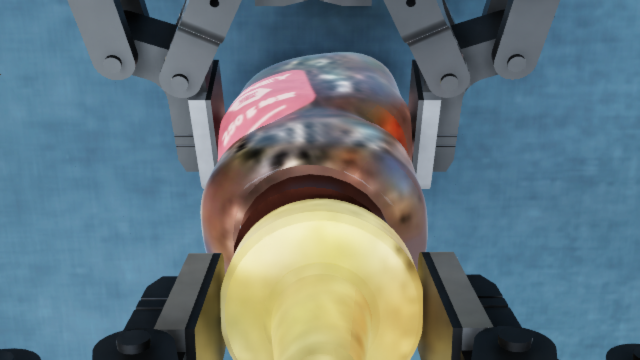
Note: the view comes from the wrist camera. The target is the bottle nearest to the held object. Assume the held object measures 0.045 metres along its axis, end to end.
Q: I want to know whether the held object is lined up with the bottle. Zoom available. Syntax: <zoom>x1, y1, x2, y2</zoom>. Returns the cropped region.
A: <zoom>200, 70, 490, 360</zoom>
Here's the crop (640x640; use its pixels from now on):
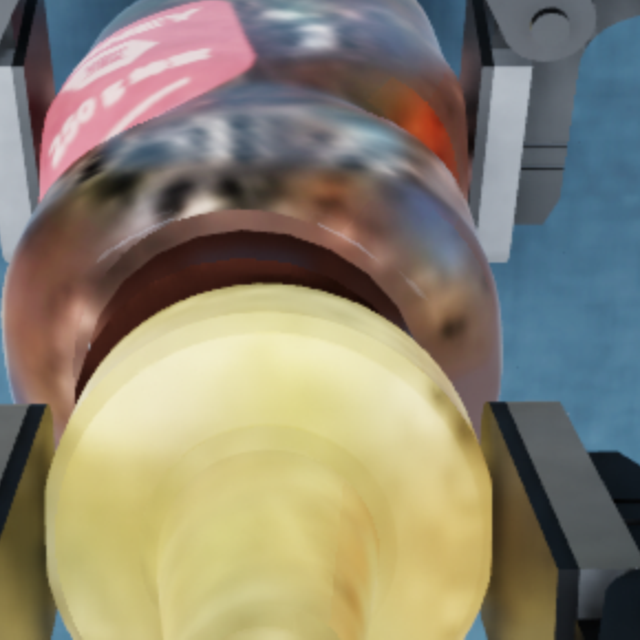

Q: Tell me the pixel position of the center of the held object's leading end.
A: [268, 489]

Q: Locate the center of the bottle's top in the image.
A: [249, 426]

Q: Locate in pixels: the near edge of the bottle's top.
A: [251, 258]

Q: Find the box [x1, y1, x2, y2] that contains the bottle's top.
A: [73, 260, 427, 581]

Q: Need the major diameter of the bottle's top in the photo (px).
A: 355

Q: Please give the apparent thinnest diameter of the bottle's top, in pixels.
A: 317

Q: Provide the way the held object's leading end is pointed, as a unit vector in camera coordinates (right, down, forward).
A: [0.00, -0.15, 0.99]

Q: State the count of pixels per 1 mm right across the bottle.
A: 9.7

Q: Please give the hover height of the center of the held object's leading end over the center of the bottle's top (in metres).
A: 0.0076

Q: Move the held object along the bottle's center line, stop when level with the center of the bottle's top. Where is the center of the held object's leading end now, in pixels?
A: [268, 454]

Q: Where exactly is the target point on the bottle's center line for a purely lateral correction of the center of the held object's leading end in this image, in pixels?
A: [249, 460]

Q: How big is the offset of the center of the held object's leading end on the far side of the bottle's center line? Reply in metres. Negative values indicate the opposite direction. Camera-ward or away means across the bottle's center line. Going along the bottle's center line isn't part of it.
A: 0.0032

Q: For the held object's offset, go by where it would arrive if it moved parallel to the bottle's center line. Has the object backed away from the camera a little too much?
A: Yes

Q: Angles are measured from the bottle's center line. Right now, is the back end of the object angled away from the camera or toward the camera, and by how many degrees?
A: Toward the camera, 11 degrees

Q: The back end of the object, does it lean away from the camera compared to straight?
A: No

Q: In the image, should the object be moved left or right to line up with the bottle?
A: Left

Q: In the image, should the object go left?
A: Yes

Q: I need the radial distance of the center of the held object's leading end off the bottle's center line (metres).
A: 0.0037
